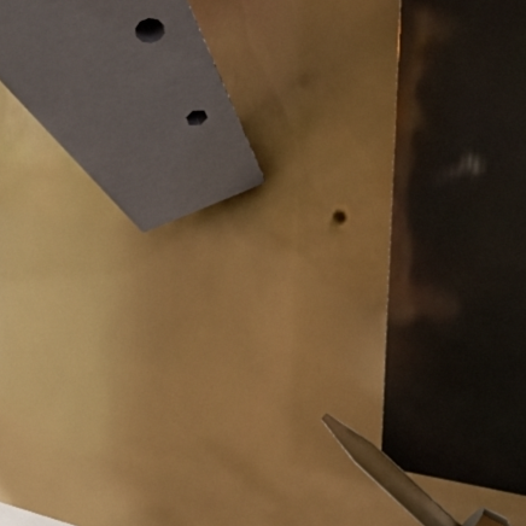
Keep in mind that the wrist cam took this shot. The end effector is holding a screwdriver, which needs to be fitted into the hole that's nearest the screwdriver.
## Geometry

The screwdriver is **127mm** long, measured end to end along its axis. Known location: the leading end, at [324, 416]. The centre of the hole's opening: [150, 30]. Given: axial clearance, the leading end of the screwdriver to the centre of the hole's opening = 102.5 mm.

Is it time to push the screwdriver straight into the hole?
Not yet. Swing the screwdriver's back end 24 degrees to the left and 3 degrees nearer to the camera, pivoting on its leading end. Shift the screwdriver 2.8 mm to the left and 6.8 mm nearer to the camera. Then slide it straight in.
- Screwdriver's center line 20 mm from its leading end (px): [389, 476]
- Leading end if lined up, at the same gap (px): [309, 415]
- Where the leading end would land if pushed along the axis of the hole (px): [169, 47]
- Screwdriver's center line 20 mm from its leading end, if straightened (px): [358, 498]
